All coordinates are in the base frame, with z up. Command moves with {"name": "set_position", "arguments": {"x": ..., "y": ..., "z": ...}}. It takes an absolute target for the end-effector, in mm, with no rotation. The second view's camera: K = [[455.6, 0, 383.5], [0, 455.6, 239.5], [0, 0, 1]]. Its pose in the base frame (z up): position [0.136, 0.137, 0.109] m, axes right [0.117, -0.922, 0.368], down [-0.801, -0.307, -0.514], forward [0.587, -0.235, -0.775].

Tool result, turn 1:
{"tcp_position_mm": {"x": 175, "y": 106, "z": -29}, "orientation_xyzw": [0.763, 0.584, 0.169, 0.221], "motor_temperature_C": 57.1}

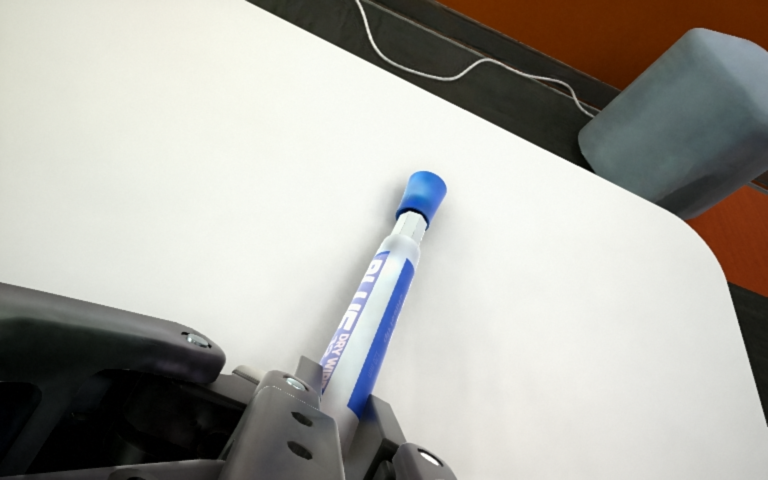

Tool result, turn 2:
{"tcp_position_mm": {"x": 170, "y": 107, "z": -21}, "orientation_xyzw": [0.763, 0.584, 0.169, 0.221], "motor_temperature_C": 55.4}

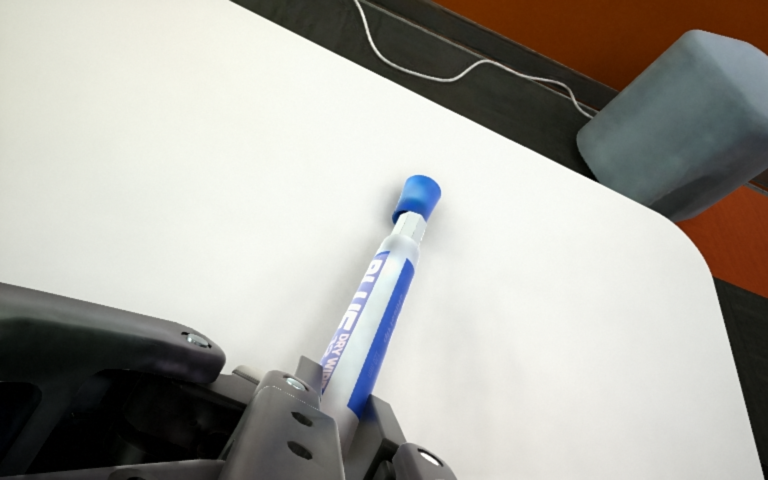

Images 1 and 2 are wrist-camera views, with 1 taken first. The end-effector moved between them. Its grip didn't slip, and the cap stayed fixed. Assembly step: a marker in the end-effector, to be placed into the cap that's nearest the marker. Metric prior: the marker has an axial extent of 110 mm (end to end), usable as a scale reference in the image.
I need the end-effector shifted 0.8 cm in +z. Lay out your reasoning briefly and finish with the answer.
Now at {"x": 170, "y": 107, "z": -21}
Move by {"x": 0, "y": 0, "z": 8}
x: 170 + 0 = 170
y: 107 + 0 = 107
z: -21 + 8 = -13
Answer: {"name": "set_position", "arguments": {"x": 170, "y": 107, "z": -13}}
